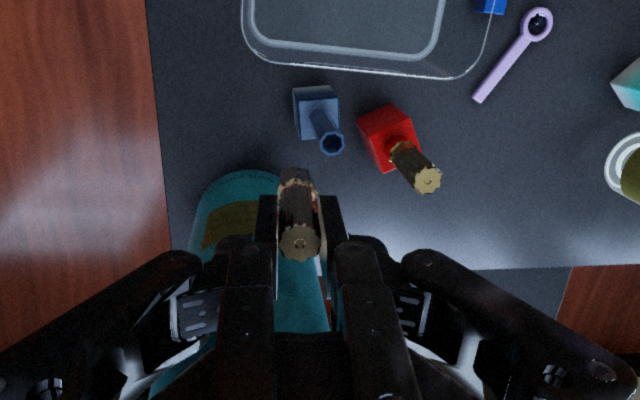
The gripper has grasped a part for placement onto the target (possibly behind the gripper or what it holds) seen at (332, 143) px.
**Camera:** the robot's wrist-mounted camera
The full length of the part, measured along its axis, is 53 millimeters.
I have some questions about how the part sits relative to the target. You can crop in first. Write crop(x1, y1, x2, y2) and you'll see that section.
crop(230, 100, 400, 270)
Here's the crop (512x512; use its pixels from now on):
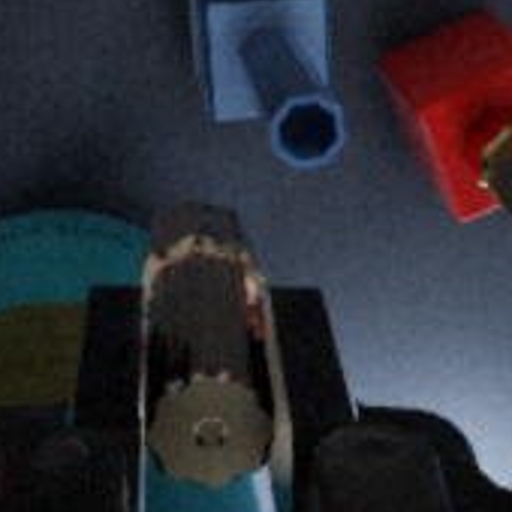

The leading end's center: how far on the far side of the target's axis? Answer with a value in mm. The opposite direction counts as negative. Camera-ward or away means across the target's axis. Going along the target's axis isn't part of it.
+2

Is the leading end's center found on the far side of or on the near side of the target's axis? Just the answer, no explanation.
far side

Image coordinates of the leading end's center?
(197, 250)

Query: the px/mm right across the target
5.9

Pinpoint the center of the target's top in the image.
(307, 131)

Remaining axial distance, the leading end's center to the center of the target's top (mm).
29 mm

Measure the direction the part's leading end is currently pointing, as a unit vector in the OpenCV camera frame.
[-0.08, -0.43, 0.90]

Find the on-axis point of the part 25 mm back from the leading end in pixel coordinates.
(202, 324)

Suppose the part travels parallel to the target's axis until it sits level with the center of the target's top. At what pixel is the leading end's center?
(183, 185)

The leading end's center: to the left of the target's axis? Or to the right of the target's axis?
left

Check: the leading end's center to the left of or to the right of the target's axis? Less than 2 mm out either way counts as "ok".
left

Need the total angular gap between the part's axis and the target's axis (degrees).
3.2
